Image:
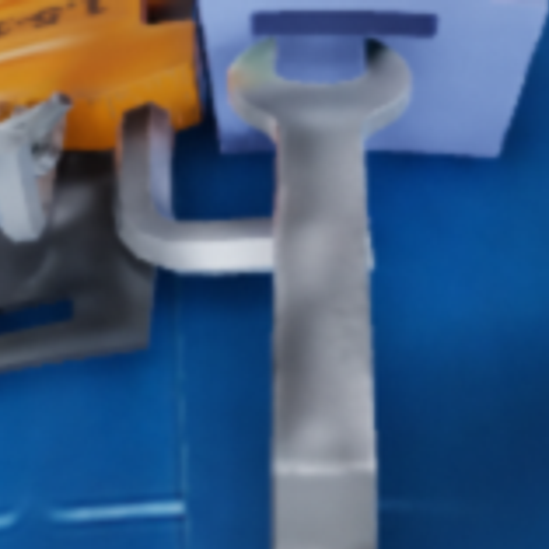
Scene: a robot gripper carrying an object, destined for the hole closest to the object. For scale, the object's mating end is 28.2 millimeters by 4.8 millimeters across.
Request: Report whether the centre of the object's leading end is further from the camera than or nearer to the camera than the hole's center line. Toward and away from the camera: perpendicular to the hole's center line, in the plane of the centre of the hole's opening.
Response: further
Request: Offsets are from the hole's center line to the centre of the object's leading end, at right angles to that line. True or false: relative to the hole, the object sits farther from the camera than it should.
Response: True
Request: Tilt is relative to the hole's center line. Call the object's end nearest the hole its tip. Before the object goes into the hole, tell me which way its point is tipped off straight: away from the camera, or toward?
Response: Away
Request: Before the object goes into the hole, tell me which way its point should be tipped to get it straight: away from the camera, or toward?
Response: Toward
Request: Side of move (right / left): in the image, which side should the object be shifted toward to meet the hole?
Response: Right
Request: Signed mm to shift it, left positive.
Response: -4 mm
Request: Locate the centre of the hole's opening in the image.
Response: (344, 22)
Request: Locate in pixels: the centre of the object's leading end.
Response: (319, 44)
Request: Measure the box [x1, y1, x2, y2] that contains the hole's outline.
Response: [248, 12, 440, 38]
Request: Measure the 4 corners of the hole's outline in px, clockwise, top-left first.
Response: (248, 12), (440, 14), (435, 38), (250, 36)
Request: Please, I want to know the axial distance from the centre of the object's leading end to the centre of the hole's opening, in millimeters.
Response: 0 mm
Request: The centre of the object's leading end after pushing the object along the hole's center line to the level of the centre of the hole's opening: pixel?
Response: (319, 43)
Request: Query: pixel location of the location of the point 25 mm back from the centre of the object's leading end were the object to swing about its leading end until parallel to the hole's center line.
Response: (321, 141)
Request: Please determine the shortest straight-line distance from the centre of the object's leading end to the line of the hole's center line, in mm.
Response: 6 mm
